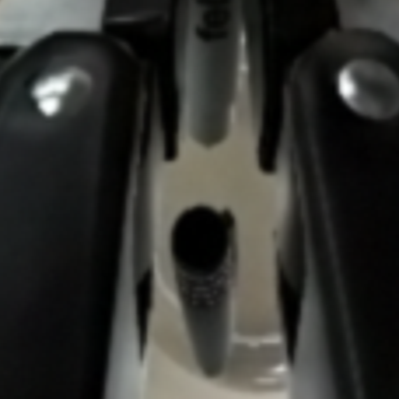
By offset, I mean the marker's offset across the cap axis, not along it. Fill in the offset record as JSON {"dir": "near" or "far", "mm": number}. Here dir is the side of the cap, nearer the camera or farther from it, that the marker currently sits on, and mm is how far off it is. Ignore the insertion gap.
{"dir": "far", "mm": 2}
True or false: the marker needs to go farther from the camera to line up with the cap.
False
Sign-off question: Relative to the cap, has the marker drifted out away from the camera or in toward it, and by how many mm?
Out away from the camera, 2 mm
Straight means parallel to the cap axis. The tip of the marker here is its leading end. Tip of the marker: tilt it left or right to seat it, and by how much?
Right by 4.4°
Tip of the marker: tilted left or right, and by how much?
Left by 4.4°
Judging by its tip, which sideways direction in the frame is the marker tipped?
Left
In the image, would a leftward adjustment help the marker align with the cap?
Yes
